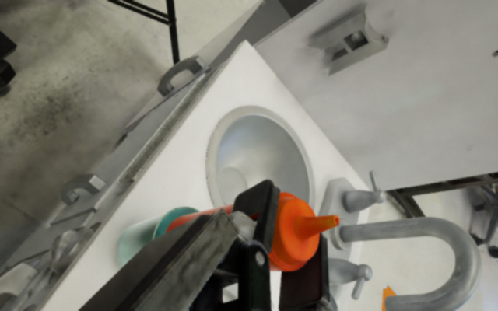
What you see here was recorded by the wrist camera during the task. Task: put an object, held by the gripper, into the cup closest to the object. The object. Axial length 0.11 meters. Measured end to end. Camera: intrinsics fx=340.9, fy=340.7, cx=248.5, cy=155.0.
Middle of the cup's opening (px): x=186, y=243
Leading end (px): x=187, y=243
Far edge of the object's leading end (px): x=209, y=240
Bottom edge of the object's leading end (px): x=188, y=271
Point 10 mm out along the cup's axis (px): x=195, y=242
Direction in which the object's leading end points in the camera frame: [-0.67, 0.25, 0.70]
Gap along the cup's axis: 4.1 mm
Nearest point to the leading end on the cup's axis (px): x=190, y=243
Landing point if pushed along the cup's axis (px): x=183, y=243
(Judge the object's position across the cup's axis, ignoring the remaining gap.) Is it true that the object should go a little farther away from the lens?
Yes
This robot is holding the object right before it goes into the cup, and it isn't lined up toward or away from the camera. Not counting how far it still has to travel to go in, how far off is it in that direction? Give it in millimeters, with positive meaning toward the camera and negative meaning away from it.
+2.0 mm
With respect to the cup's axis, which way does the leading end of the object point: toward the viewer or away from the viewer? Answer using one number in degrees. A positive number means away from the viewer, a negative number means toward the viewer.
-1
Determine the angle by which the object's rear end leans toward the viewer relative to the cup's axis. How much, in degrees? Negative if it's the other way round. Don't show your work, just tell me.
-1
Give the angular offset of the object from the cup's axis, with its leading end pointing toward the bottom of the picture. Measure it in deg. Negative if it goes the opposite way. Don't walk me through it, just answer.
1
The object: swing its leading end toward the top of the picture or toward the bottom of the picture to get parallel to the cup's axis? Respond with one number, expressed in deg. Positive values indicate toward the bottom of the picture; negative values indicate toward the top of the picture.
-1
